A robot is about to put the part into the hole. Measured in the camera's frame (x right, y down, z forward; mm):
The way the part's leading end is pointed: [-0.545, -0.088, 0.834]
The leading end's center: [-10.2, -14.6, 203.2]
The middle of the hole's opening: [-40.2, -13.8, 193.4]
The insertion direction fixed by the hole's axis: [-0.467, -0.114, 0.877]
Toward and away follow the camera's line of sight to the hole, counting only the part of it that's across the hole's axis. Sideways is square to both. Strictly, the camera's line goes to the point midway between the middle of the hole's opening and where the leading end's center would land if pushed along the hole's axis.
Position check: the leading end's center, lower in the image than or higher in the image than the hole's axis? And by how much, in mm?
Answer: 4.5 mm higher
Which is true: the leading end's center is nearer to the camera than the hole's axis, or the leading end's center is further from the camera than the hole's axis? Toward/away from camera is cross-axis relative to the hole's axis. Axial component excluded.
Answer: Further
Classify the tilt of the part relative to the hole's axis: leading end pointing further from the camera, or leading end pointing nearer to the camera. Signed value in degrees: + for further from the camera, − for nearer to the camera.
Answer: -5
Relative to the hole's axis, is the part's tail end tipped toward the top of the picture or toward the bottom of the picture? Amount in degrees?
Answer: 2° up
